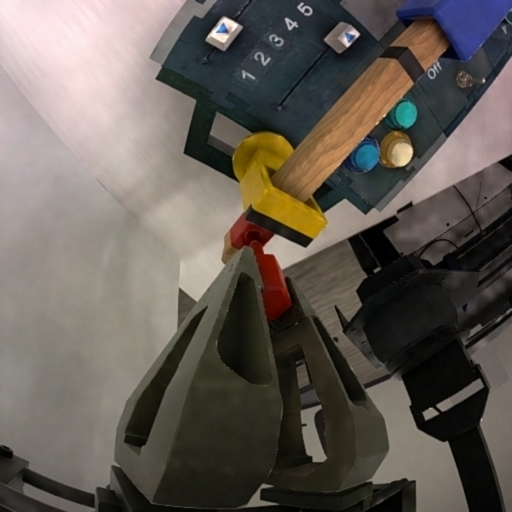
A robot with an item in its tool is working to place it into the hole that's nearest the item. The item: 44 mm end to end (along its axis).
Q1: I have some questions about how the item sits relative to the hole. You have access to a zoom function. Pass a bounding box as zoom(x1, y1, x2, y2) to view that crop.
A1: zoom(200, 190, 300, 290)
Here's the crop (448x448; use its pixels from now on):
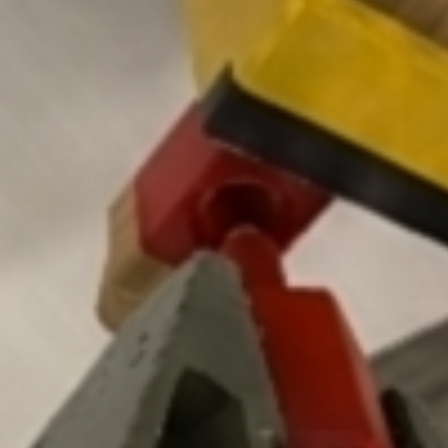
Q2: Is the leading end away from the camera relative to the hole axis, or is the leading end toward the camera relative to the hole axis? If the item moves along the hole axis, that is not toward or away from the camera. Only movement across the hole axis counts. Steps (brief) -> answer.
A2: Leading end at (243, 237), hole at (242, 221)
Gap along the axis ≈ 6.3 mm
Pushed straight in, it lands at (237, 202)
Its miss has a component of 19.1 px toward the camera
Scale that way ≈ 6.76 px/mm
Offset = 19.1 / 6.76 = 2.8 mm
Answer: Toward
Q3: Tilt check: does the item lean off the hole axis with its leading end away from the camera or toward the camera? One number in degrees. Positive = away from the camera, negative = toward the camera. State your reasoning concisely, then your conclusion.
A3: Leading end at (243, 237)
20 mm back along its center line: (263, 343)
If it were straight, that would be at (267, 365)
The difference has a component of 20.8 px toward the camera
At about 7.21 px/mm, that's 20.8 / 7.21 = 2.9 mm
Its tail end leans asin(2.9 / 20) = 8° that way, so its leading end points away from the camera
Answer: 8
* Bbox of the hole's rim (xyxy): [193, 182, 291, 259]
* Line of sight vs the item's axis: 31 degrees
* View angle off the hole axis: 39 degrees
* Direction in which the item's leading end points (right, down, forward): [-0.10, -0.55, 0.83]
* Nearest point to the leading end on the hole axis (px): (249, 255)
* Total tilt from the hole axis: 8 degrees
